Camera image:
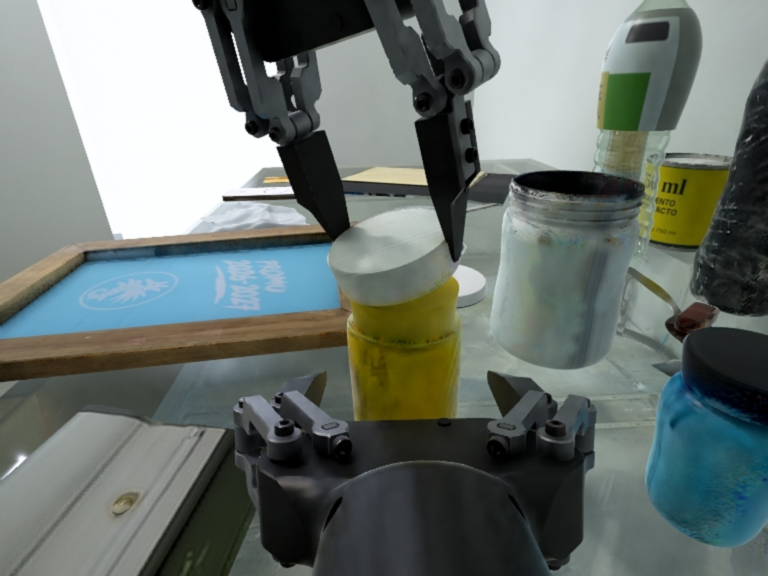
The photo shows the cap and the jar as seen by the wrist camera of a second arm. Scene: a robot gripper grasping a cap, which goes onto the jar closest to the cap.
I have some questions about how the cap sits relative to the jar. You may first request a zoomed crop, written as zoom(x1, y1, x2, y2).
zoom(300, 170, 510, 380)
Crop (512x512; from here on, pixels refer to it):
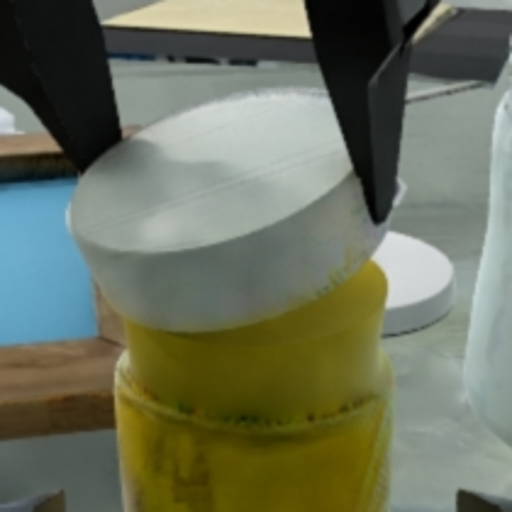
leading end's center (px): (241, 236)
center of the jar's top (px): (251, 280)
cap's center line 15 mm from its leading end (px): (220, 169)
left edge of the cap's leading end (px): (101, 269)
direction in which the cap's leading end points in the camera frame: [0.29, 0.79, 0.54]
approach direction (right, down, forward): [0.02, 0.90, 0.44]
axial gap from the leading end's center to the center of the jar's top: 11.2 mm
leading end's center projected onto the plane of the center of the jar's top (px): (242, 289)
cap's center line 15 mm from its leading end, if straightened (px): (241, 161)
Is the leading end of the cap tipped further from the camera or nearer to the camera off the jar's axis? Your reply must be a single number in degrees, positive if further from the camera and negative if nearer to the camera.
8.9
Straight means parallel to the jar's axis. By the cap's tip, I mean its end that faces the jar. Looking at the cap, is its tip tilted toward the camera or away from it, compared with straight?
away
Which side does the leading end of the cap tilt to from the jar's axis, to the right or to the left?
right
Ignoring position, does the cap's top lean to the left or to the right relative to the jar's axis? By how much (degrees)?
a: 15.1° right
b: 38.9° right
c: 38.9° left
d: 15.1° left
d
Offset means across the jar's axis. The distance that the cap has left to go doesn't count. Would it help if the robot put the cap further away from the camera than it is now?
Yes
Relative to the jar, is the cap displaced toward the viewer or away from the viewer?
Toward the viewer
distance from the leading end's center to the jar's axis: 4.4 mm
